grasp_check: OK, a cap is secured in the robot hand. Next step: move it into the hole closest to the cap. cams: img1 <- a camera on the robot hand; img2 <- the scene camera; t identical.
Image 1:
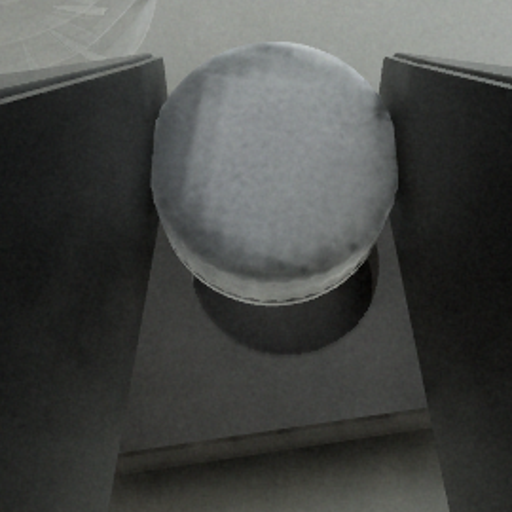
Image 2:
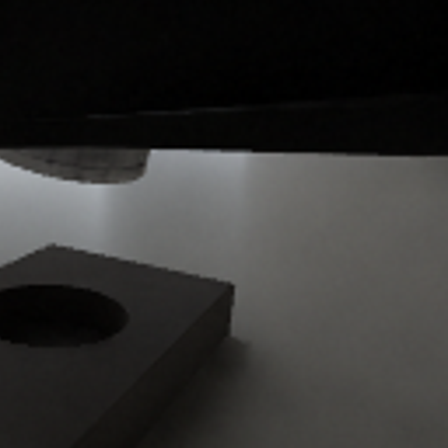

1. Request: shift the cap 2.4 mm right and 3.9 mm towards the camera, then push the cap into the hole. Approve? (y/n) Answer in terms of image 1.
No. That move goes the wrong way. Tilt the cap's top 11 degrees away from the camera, pivoting on its bottom. Shift the cap 2.4 mm right and 3.9 mm away from the camera. Then guide it straight in.
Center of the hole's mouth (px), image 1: (285, 259)
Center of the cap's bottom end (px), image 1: (273, 187)
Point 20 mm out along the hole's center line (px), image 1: (291, 202)
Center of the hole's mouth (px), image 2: (50, 312)
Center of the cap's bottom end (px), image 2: (64, 153)
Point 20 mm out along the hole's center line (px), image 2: (55, 212)
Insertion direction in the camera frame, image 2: [-0.06, 0.96, 0.26]
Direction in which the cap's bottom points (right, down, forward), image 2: [-0.20, 0.91, 0.37]
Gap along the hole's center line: 31.7 mm
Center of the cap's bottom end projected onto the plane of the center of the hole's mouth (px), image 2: (57, 322)
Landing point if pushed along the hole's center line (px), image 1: (268, 281)
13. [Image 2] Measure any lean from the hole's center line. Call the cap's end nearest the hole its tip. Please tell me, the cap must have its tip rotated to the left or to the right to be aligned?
To the right.
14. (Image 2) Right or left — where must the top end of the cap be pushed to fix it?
It must be pushed to the left.
